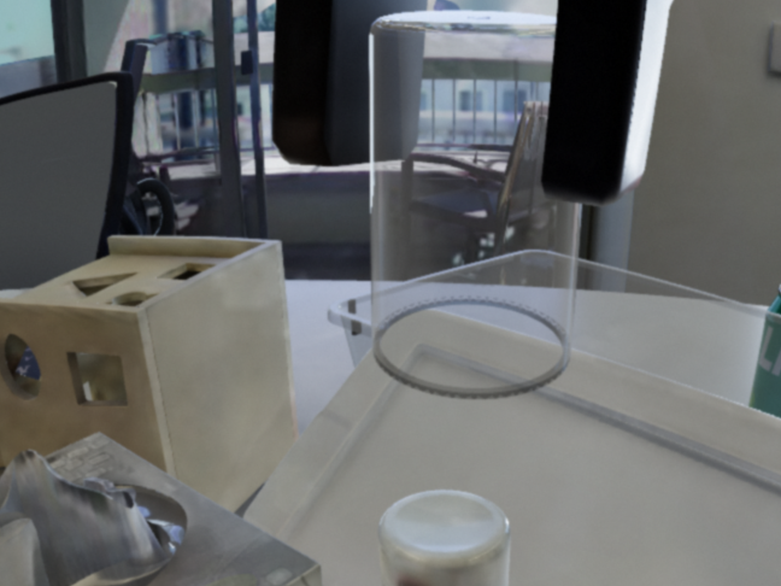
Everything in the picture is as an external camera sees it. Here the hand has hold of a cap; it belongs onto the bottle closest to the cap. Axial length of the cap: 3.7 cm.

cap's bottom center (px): (471, 344)
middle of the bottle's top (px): (444, 521)
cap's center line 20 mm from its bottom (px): (476, 178)
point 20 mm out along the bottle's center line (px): (446, 367)
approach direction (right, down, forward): [0.01, 0.86, 0.51]
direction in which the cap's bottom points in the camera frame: [0.01, 0.78, 0.62]
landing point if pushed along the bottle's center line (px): (467, 489)
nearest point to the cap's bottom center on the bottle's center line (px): (446, 368)
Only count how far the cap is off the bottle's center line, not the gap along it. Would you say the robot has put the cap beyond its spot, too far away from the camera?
Yes
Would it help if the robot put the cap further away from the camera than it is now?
No
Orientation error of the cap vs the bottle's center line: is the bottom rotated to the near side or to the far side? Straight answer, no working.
far side
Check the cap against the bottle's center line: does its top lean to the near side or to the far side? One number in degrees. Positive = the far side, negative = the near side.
-8
